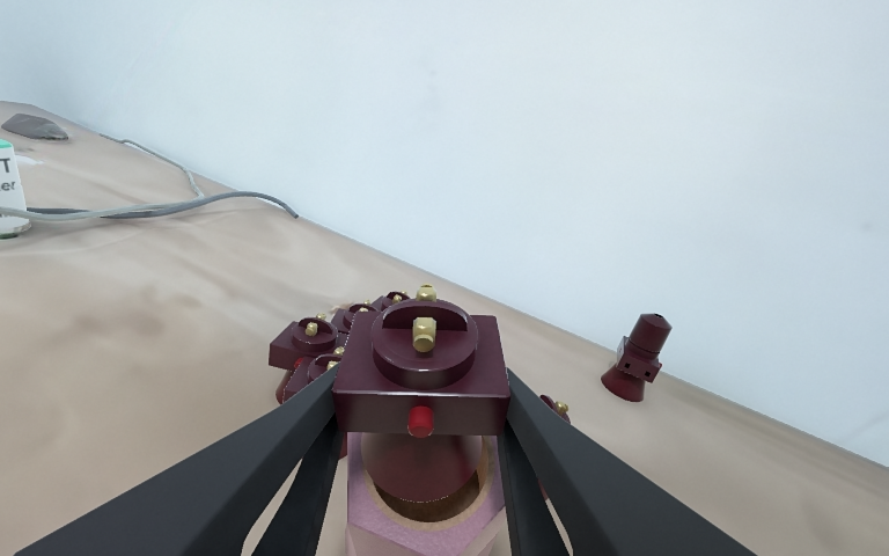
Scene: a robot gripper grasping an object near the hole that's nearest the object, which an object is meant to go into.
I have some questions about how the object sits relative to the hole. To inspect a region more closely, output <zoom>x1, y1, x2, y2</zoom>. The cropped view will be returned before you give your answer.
<zoom>280, 226, 610, 556</zoom>
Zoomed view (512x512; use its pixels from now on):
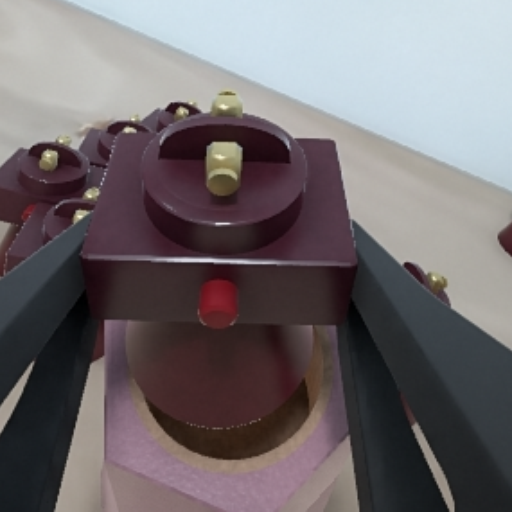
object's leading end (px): [220, 330]
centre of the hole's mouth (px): [231, 354]
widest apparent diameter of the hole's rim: 189 px
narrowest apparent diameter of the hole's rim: 184 px
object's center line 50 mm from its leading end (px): [224, 178]
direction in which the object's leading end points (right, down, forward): [-0.05, 0.82, 0.57]
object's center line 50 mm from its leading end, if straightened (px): [229, 196]
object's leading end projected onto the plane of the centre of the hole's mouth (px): [219, 345]
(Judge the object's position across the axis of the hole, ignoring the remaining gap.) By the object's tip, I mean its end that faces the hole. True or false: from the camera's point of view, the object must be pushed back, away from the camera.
False
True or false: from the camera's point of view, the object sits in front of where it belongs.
False
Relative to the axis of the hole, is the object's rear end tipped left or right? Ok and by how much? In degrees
left, 1 deg
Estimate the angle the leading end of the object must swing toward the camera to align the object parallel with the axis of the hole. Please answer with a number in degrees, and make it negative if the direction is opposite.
-5
